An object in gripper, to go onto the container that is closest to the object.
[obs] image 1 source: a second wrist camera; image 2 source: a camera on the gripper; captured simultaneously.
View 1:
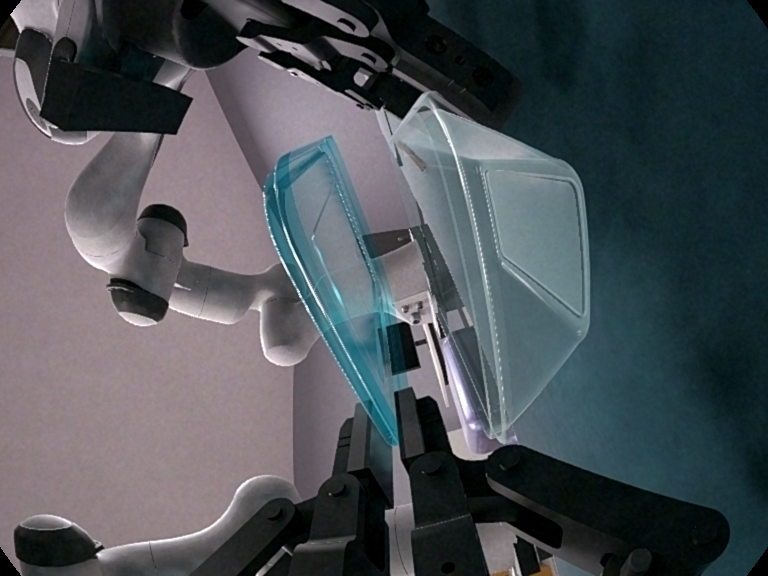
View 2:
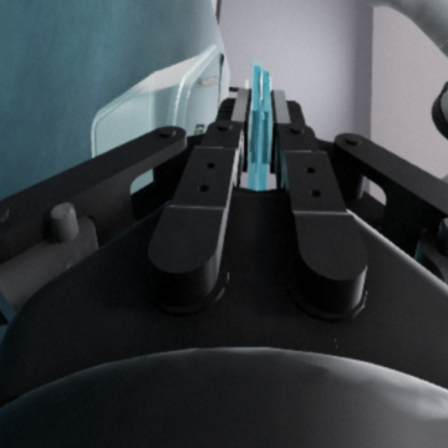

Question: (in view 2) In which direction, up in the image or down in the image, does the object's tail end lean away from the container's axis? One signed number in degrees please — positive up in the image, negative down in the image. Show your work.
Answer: Leading end at (248, 147)
10 mm back along its center line: (264, 147)
If it were straight, that would be at (264, 148)
The difference has a component of 0.7 px up in the image
At about 1.56 px/mm, that's 0.7 / 1.56 = 0.4 mm
Its tail end leans asin(0.4 / 10) = 2° that way, so its leading end points down in the image
Answer: 2
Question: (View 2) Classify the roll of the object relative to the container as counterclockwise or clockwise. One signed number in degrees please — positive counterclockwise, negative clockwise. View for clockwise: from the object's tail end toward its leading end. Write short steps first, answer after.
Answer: Across its leading end, its midline runs from (245, 234) to (252, 56)
Matched to the container, that would run from (245, 226) to (252, 57)
So it's rolled about 8° clockwise
Answer: -8
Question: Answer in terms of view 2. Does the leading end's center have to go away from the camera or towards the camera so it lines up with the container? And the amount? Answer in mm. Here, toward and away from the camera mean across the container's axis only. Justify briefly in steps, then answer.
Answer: View 2: leading end at (248, 147), container at (205, 145)
View 1: leading end at (367, 264), container at (429, 253)
Let g be the gap along the axis, d the offset away from view 2's camera, and s the offset downward in view 2
s ≈ -0.7 mm
In view 2 it looks 28.4 mm out along the axis: 0.99 g + 0.12 d = 28.4
In view 1 it looks -3.0 mm across the axis (down is positive): -0.68 d - 0.73 s = -3.0
Solving: g = 28.1 mm, d = 5.2 mm
Answer: Towards, 5.2 mm
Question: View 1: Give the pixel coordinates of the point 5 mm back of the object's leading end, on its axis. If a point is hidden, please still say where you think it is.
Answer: (357, 268)
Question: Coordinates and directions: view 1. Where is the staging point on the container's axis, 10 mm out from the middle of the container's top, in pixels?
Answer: (407, 260)
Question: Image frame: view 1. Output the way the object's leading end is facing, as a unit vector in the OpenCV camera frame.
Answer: [0.95, -0.31, -0.10]
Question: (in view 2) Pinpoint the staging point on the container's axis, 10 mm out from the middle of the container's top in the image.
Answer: (220, 146)
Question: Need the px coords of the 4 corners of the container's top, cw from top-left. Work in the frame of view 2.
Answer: (221, 45), (214, 169), (176, 316), (183, 90)
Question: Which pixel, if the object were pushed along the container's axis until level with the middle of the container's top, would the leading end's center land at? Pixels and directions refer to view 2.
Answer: (206, 144)
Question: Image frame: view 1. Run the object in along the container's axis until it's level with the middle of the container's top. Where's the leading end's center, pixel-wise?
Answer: (426, 247)
